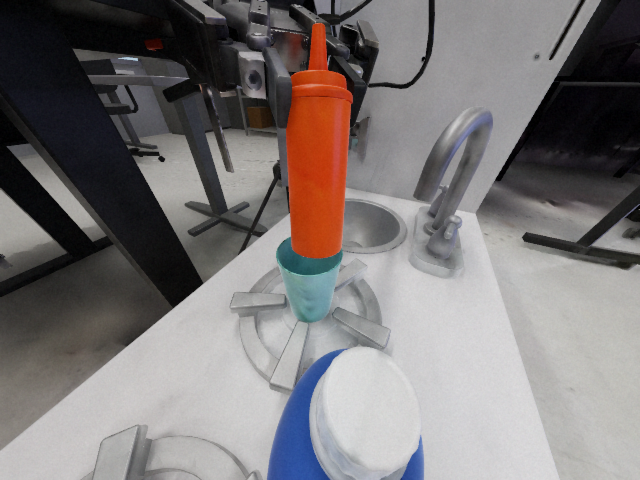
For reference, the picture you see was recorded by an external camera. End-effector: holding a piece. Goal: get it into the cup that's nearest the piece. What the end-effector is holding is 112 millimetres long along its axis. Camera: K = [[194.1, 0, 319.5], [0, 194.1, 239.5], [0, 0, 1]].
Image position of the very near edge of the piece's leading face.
(317,259)
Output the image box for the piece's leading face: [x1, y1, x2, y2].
[291, 235, 341, 259]
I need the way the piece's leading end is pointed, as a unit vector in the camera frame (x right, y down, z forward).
[-0.01, 0.90, 0.44]
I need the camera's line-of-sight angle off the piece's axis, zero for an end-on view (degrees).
62°
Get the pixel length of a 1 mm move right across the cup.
1.4
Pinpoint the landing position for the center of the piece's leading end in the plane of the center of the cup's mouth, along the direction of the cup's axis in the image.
(316,253)
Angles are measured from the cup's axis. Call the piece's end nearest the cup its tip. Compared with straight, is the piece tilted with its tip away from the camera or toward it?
It's tilted with its tip toward the camera.
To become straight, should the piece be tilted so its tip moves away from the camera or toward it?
It should be tilted so its tip moves away from the camera.
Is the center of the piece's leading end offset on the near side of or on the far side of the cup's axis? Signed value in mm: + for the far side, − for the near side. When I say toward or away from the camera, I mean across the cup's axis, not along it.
-2.7
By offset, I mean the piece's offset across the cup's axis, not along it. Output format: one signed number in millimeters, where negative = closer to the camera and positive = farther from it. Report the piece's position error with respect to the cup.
-2.7
